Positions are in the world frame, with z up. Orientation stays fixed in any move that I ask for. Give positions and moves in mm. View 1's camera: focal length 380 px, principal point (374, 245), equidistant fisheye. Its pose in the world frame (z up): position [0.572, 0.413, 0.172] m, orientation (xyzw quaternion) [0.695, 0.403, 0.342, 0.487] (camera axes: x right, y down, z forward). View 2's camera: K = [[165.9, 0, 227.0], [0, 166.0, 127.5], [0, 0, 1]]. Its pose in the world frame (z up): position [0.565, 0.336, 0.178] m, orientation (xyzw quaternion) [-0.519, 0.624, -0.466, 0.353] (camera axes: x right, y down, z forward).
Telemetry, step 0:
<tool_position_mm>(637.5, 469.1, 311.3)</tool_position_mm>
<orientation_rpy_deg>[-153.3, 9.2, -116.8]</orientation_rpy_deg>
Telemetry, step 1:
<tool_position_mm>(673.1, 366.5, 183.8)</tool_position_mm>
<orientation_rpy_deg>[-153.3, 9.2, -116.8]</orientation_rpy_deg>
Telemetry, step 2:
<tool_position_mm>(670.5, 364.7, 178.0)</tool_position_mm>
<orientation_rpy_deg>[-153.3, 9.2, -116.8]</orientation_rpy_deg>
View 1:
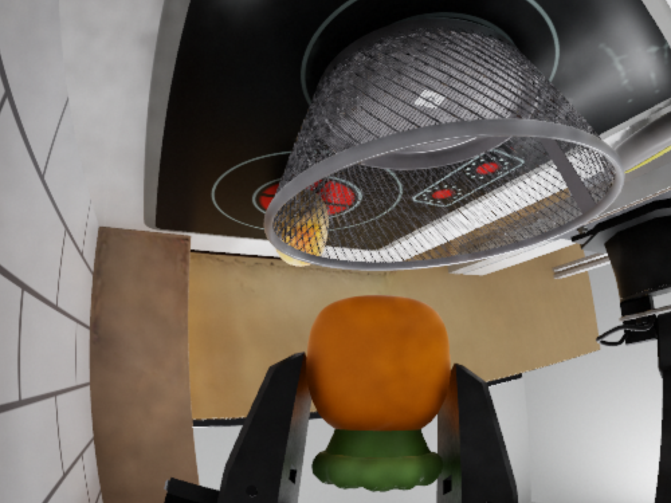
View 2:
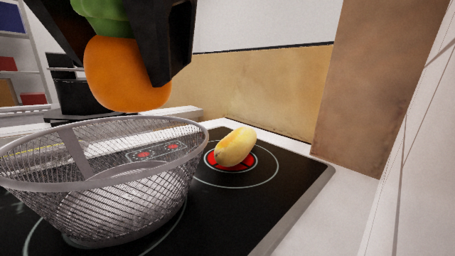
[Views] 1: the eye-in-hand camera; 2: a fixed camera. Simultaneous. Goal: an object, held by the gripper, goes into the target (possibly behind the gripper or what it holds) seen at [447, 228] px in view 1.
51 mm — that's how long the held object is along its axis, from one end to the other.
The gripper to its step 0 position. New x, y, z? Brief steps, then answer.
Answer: Now at (670.5, 364.7, 178.0)
Move by (-33.0, 104.4, 133.3)
x: 670.5 - 33.0 = 637.5
y: 364.7 + 104.4 = 469.1
z: 178.0 + 133.3 = 311.3
Answer: (637.5, 469.1, 311.3)
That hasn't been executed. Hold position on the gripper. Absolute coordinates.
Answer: (670.5, 364.7, 178.0)
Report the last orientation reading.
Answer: [-153.3, 9.2, -116.8]
